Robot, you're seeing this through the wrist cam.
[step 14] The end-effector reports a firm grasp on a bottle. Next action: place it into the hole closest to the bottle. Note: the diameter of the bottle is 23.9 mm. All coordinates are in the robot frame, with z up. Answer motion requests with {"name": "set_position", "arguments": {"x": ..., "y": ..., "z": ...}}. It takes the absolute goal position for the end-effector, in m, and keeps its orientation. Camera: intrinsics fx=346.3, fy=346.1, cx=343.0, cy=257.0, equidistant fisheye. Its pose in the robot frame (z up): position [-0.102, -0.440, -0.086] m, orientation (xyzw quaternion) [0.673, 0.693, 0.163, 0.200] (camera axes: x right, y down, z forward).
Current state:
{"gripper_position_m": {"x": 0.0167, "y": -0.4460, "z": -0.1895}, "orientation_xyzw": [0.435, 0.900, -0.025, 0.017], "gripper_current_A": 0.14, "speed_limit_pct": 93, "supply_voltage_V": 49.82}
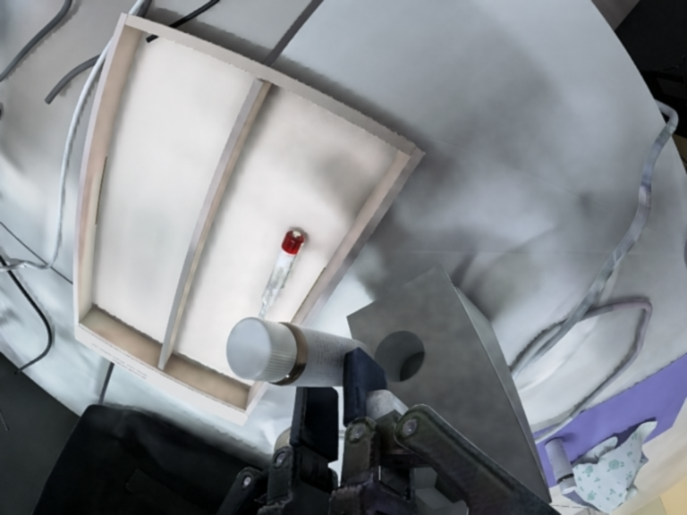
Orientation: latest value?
[0.435, 0.900, -0.025, 0.017]
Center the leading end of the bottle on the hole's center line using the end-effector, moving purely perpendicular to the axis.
{"name": "set_position", "arguments": {"x": 0.0057, "y": -0.4307, "z": -0.1923}}
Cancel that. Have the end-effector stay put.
{"name": "set_position", "arguments": {"x": 0.0167, "y": -0.4460, "z": -0.1895}}
